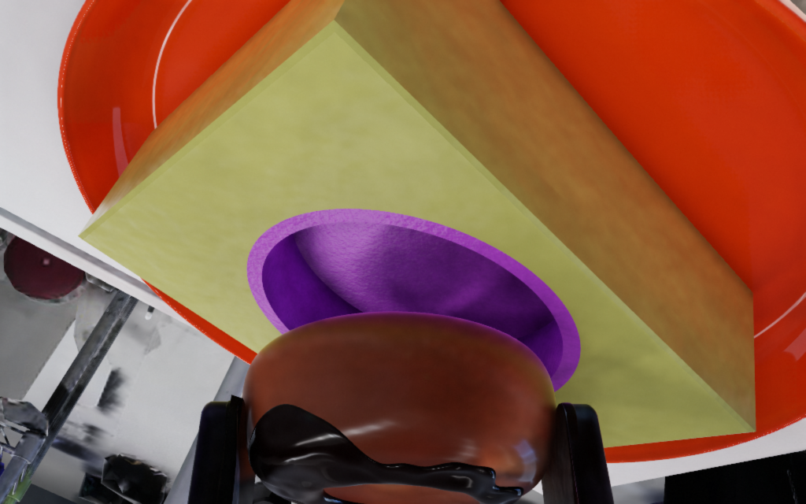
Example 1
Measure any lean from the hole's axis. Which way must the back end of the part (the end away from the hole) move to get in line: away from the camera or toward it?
Toward it
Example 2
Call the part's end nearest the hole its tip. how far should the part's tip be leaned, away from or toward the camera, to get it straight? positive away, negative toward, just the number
+5°
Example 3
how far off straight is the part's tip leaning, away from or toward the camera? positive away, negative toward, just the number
-5°
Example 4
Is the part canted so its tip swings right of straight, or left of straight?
Left
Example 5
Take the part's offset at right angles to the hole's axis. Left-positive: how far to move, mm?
0.8 mm
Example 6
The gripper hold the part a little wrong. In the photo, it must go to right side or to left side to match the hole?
Left side
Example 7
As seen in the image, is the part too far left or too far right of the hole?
Too far right
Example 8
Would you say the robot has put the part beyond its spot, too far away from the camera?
Yes
